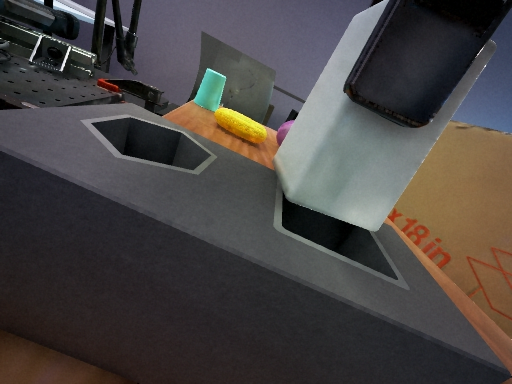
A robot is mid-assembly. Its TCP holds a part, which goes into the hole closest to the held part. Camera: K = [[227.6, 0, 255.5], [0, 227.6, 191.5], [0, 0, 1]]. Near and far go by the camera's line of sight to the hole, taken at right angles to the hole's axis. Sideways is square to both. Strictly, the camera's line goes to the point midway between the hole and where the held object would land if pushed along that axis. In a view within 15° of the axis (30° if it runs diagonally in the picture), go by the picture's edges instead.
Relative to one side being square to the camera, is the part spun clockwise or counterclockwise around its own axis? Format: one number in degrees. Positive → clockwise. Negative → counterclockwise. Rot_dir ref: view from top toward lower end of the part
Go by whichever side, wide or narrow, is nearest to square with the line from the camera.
-29
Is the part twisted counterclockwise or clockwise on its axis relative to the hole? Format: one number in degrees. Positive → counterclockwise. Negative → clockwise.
11
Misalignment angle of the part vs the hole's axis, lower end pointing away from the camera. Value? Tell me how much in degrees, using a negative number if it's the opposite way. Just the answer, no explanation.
-1
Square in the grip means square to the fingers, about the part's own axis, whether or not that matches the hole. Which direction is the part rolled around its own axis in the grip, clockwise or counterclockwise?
counterclockwise
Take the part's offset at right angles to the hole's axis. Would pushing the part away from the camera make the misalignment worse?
Yes
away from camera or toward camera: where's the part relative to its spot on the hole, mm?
away from camera, 11.0 mm
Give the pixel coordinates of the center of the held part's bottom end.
[316, 193]
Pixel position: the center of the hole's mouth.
[330, 221]
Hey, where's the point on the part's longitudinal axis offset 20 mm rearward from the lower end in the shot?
[345, 146]
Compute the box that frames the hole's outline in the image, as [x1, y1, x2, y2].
[281, 180, 400, 282]
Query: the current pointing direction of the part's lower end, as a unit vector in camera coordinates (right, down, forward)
[-0.40, 0.83, 0.39]
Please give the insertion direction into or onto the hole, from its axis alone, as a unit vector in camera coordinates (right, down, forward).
[-0.41, 0.82, 0.40]
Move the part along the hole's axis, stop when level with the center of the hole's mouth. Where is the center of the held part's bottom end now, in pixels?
[313, 198]
